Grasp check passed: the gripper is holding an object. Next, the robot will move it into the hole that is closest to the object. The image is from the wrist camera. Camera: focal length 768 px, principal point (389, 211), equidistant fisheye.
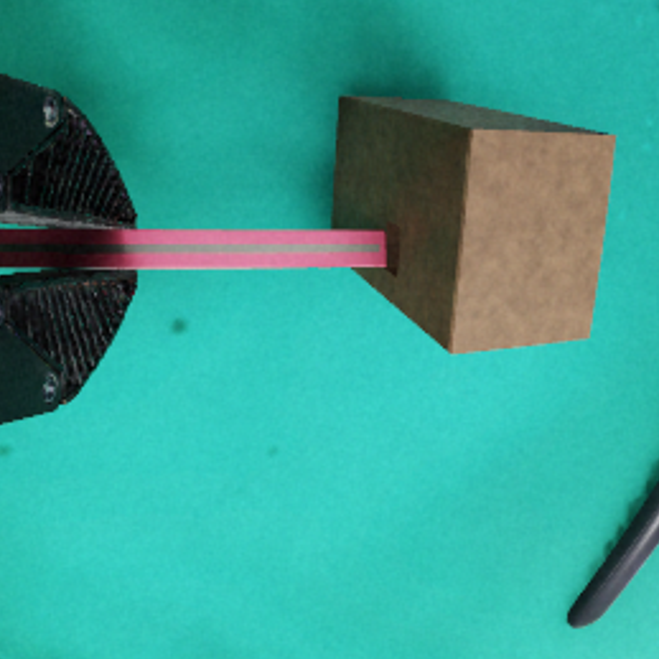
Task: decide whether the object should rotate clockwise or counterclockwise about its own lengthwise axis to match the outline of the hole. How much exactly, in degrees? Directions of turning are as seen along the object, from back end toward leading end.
Unclear from this view: probably between 40° clockwise and 7° clockwise. I'd look again from closer, or from another side.

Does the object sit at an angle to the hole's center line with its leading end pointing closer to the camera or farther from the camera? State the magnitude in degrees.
0°

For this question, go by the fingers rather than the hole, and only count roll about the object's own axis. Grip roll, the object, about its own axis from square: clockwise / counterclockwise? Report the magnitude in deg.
Can't tell exactly from this view: somewhere between 24° clockwise and 9° counterclockwise. I'd look again from closer, or from another side.

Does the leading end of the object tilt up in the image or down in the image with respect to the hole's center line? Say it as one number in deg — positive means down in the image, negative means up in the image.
1

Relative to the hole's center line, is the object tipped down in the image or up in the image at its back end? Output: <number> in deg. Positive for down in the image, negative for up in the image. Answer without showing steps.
-1

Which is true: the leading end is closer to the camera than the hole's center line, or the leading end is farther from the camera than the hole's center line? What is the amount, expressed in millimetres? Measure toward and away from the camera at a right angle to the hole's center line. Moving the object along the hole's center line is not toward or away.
Farther, 5.3 mm

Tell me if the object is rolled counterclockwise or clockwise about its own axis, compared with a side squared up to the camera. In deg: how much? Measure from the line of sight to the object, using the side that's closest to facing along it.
Unclear from this view: somewhere between 2° clockwise and 31° counterclockwise. I'd look again from closer, or from another side.

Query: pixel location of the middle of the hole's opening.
(392, 248)

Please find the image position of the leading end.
(382, 248)

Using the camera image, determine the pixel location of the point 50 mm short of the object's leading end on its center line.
(209, 249)

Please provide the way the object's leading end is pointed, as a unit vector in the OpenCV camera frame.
[0.93, 0.01, 0.37]

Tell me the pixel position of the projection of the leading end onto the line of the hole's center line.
(389, 248)

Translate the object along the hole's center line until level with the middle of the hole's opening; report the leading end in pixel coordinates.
(385, 248)
